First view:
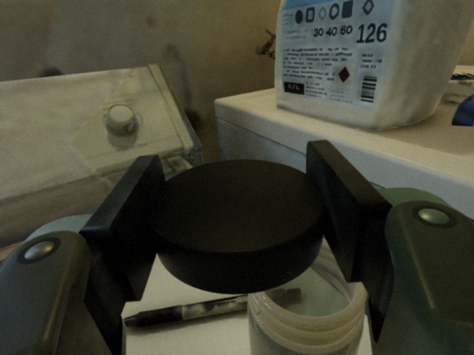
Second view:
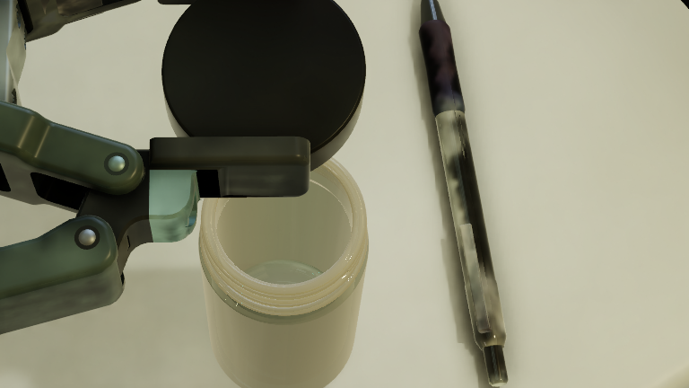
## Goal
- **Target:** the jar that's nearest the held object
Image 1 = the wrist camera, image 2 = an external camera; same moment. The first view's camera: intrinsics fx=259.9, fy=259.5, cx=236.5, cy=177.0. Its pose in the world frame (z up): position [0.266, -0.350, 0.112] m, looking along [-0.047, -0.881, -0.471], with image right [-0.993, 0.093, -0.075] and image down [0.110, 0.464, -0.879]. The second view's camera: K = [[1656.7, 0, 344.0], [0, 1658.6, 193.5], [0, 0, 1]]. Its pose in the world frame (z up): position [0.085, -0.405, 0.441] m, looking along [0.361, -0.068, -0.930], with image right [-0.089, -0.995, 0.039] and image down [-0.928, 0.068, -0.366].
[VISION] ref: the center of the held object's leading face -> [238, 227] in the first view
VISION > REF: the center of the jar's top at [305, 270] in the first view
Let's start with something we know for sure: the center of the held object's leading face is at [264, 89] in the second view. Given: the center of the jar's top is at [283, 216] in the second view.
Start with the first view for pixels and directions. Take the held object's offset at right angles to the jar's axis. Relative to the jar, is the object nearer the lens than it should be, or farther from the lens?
Nearer
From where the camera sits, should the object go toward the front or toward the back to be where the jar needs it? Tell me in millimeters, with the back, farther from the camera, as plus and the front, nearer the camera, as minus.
+8 mm
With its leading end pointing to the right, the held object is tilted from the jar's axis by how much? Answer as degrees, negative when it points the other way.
-1
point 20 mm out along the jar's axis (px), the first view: [308, 229]
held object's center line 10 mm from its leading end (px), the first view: [236, 201]
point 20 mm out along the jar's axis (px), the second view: [284, 188]
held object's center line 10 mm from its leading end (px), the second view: [264, 72]
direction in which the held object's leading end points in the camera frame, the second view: [-0.04, 0.35, 0.93]
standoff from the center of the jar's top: 27 mm
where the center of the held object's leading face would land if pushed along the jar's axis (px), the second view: [264, 132]
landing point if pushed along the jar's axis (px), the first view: [243, 285]
